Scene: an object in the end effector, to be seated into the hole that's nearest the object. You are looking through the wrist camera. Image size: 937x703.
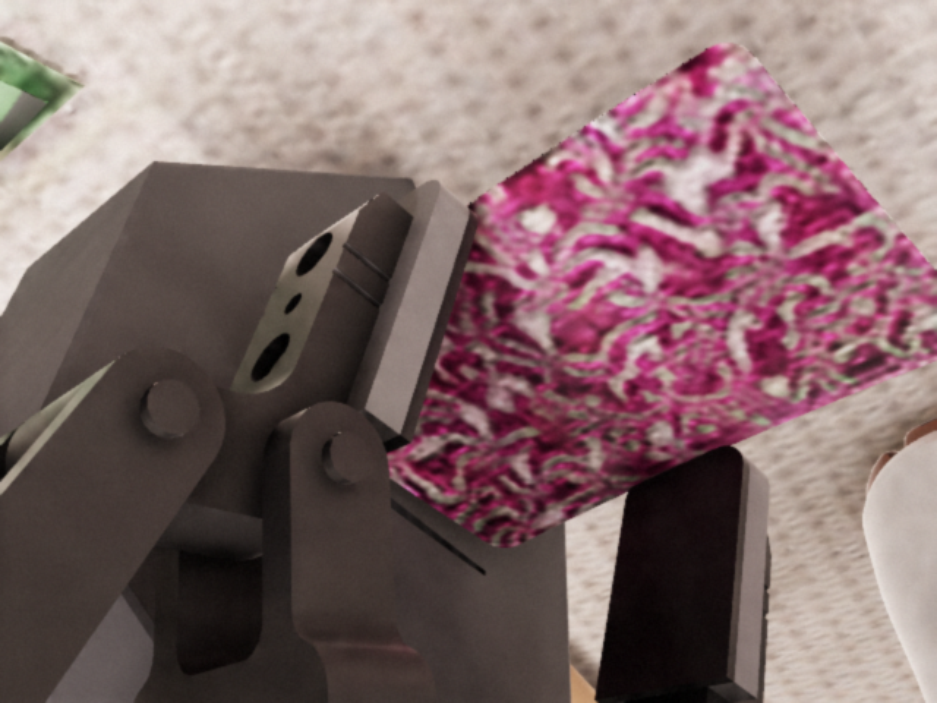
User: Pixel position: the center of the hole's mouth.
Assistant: (370,487)
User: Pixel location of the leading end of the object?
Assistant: (379,468)
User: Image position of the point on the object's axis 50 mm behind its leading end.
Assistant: (626,336)
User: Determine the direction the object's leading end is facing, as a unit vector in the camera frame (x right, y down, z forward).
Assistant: [-0.71, 0.42, 0.57]
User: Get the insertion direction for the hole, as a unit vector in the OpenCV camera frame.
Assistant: [-0.76, 0.46, 0.45]
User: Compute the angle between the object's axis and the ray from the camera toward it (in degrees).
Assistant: 48.6°
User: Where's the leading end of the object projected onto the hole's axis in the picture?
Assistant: (384,480)
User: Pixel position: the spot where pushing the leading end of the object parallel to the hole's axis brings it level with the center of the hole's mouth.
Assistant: (366,476)
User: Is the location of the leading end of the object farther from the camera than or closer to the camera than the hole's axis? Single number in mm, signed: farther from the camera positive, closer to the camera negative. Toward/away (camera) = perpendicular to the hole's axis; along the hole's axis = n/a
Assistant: 0
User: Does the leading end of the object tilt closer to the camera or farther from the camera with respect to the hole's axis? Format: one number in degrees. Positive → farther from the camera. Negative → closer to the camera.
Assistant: +7.8
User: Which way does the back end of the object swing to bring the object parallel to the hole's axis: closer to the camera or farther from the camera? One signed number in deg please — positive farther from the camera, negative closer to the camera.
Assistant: +7.8
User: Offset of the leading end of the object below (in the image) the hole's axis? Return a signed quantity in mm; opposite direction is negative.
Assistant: -2
